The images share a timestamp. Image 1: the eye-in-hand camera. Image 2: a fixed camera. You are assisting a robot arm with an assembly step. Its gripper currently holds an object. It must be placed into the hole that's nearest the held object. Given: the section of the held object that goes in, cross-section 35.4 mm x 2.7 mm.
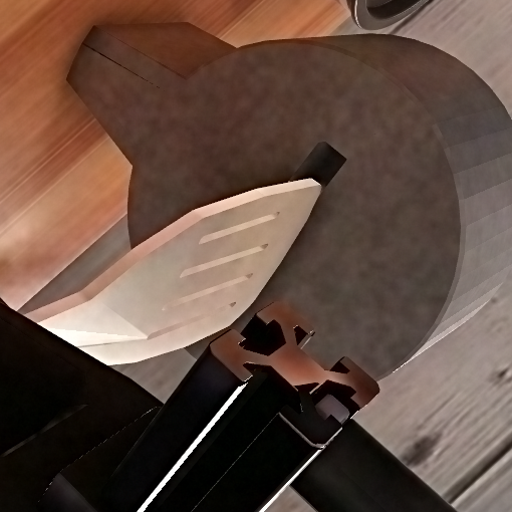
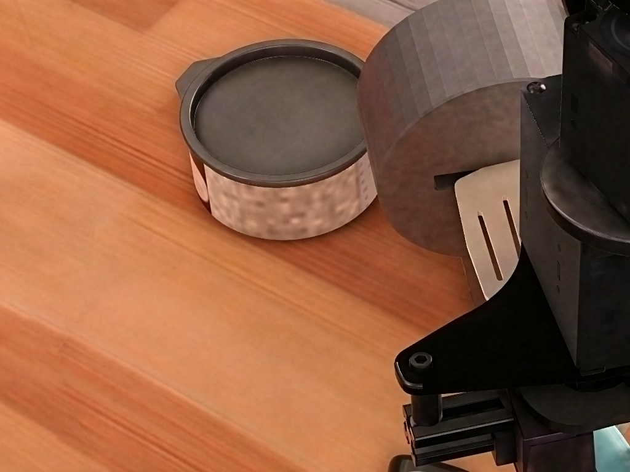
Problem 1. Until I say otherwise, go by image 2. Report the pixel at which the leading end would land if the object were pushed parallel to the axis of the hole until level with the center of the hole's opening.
(510, 162)
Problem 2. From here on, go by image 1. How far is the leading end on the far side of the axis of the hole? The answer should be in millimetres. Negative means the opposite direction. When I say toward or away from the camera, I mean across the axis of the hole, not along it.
0
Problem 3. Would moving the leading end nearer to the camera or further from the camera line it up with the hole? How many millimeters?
0 mm
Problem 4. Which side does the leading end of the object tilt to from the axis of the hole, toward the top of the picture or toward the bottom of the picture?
Down
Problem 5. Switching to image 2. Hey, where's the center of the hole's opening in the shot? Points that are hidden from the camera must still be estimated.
(502, 174)
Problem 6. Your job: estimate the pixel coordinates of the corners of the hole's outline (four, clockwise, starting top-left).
(433, 175), (571, 156), (570, 172), (434, 191)
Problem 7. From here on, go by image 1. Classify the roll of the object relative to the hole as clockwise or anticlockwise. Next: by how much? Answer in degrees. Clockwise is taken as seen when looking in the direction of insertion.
Anticlockwise, 6 degrees
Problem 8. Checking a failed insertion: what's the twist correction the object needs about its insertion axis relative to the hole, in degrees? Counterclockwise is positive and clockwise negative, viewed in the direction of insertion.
-6°
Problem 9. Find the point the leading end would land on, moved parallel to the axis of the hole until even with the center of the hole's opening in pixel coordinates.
(283, 250)
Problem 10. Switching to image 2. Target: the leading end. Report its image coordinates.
(510, 163)
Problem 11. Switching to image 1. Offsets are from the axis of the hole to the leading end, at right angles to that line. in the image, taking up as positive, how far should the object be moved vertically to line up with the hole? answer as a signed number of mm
+5 mm
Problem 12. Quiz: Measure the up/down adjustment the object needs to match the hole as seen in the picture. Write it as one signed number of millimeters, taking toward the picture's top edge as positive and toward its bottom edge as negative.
+5 mm
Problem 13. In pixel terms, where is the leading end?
(282, 250)
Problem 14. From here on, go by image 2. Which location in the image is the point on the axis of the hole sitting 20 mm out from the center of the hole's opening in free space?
(518, 225)
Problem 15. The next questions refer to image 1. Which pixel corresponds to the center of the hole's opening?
(273, 227)
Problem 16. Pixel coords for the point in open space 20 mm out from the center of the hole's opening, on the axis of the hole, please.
(221, 246)
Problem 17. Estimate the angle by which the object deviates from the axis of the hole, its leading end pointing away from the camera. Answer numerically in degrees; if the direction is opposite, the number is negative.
-1
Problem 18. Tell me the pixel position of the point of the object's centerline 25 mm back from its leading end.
(212, 273)
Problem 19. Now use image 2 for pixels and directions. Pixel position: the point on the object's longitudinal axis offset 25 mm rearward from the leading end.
(531, 230)
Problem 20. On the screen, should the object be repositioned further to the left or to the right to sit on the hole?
It should be repositioned further to the left.
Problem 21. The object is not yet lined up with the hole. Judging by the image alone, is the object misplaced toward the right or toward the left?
Toward the right
